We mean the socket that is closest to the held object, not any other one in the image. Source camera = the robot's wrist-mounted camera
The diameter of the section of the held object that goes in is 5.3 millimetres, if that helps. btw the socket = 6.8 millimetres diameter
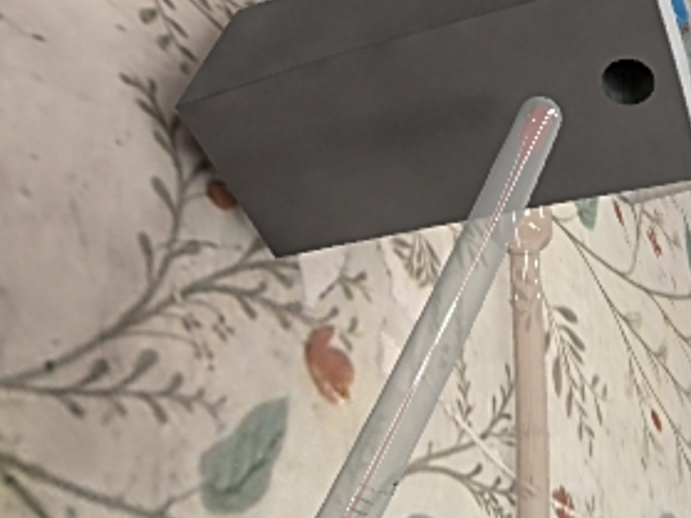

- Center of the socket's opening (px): [628, 82]
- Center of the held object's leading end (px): [545, 105]
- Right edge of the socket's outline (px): [655, 84]
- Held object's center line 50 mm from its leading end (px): [386, 441]
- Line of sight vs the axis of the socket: 32 degrees
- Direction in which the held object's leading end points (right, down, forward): [0.48, -0.78, 0.41]
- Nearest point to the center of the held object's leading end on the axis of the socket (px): [628, 96]
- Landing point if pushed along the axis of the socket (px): [546, 91]
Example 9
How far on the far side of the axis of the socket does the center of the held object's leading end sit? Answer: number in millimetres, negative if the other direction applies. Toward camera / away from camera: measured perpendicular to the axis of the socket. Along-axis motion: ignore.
+1.8
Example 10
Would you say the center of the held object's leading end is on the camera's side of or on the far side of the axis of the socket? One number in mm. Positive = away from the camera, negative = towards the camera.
+1.8
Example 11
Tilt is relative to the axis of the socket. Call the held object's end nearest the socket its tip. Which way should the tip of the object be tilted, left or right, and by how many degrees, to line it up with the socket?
Left, 13 degrees
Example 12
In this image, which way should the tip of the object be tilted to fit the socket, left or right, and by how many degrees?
Left, 13 degrees
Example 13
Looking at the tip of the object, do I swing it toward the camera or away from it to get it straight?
Away
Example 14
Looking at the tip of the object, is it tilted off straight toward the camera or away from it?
Toward
